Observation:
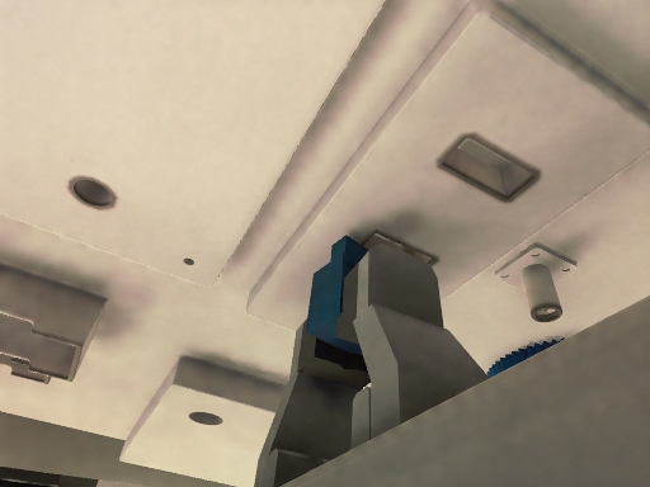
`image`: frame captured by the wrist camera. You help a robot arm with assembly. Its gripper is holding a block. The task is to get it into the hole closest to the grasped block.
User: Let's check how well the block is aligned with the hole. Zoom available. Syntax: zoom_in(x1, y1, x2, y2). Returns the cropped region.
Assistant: zoom_in(250, 140, 510, 400)
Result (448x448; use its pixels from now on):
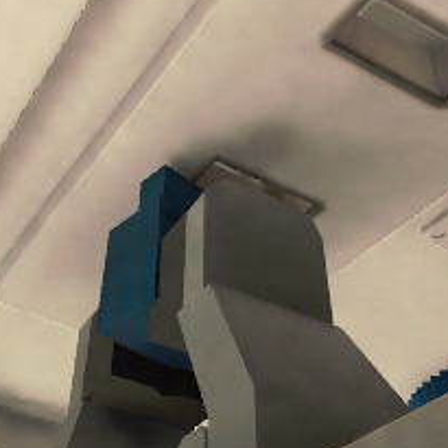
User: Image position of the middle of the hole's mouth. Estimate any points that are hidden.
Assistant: (247, 204)
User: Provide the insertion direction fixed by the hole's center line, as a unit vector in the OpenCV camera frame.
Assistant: [0.08, -0.74, 0.67]
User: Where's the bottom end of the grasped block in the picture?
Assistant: (188, 201)
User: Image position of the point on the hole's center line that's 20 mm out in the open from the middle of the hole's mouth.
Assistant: (250, 307)
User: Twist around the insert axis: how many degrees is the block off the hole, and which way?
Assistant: 11°, clockwise
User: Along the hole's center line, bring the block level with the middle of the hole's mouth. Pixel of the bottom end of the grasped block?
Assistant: (188, 184)
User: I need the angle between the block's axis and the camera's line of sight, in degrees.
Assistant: 50
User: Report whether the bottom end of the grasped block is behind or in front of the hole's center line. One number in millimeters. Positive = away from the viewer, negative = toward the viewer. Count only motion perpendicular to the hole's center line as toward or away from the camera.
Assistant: -4.8
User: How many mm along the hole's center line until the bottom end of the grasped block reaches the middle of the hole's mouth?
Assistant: 3.6 mm
